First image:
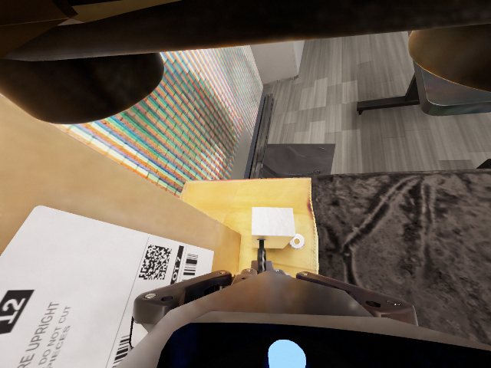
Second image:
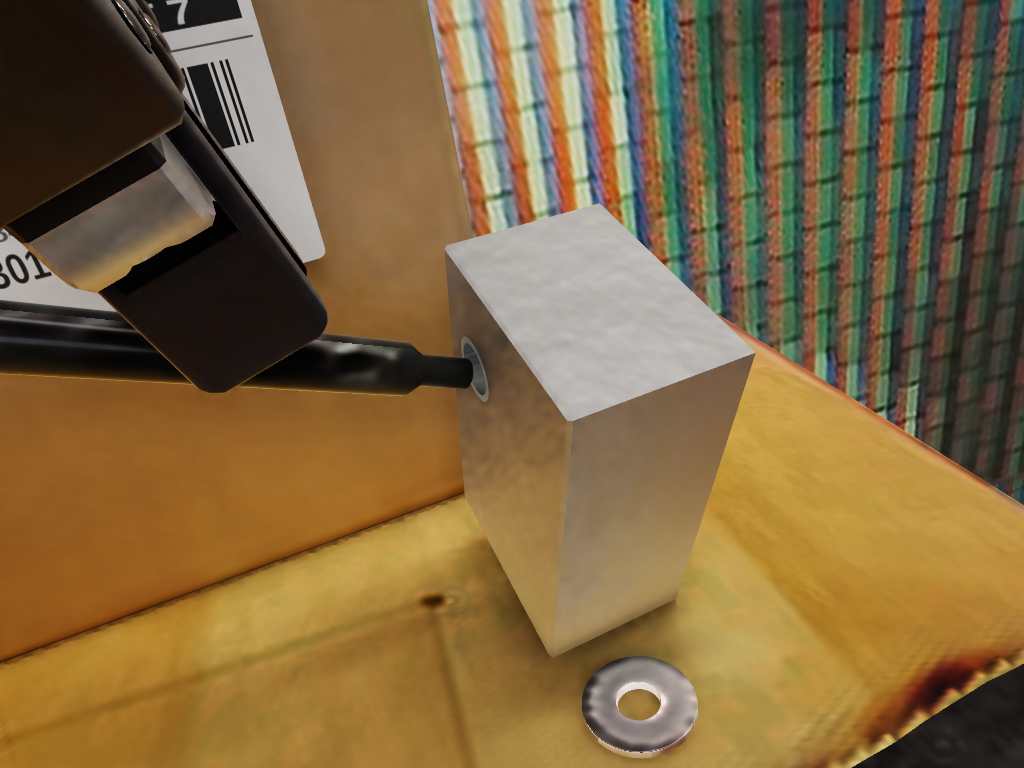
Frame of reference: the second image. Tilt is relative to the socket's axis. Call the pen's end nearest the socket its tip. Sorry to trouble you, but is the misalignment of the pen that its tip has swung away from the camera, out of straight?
Yes
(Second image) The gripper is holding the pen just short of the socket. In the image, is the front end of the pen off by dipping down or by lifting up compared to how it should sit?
down
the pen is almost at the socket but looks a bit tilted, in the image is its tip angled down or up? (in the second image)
its tip is angled down.
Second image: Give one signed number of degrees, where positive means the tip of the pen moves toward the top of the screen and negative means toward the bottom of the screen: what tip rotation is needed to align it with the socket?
20
